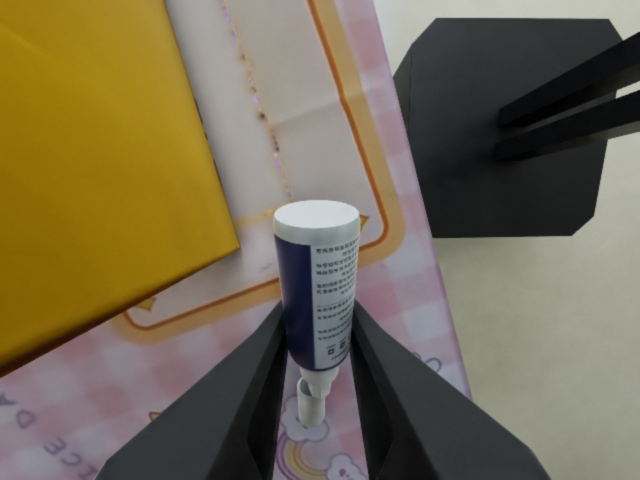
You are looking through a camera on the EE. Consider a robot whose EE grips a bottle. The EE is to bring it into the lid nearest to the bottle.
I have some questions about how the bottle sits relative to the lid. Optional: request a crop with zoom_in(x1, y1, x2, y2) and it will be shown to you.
zoom_in(240, 300, 370, 430)
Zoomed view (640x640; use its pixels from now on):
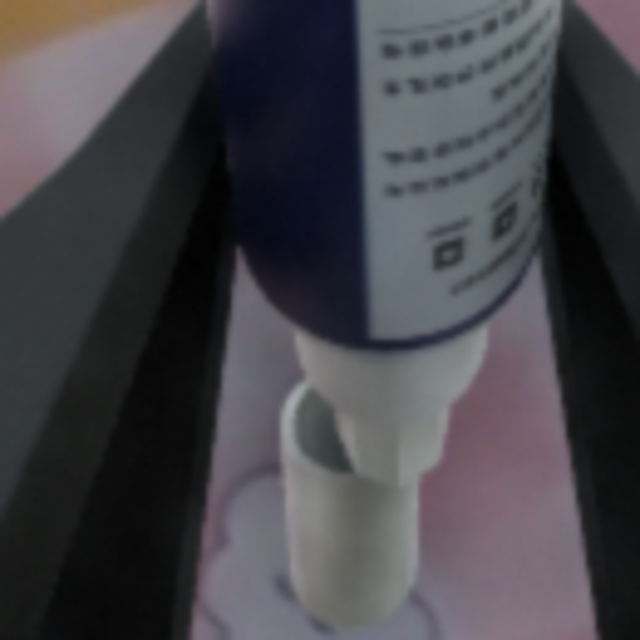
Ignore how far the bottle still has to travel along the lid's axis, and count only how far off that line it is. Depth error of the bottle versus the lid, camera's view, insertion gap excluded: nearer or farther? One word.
nearer
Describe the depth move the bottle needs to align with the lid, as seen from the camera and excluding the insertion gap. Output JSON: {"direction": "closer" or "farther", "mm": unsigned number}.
{"direction": "farther", "mm": 6.0}
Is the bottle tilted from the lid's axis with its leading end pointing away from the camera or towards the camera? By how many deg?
away, 19°
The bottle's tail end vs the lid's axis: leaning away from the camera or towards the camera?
towards
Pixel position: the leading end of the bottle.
x=393, y=423
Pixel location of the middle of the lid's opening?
x=351, y=418
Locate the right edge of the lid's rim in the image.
x=410, y=416
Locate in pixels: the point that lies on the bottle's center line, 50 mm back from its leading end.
x=388, y=149
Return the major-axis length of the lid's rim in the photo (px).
118 px
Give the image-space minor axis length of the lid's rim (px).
100 px
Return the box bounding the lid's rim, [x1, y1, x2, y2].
[293, 371, 410, 472]
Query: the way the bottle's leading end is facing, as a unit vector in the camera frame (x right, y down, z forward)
[0.01, 0.89, 0.46]
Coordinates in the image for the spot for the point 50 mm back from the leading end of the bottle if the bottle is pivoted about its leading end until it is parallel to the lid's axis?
x=389, y=47
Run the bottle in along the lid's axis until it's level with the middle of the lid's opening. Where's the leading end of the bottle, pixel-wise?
x=393, y=458
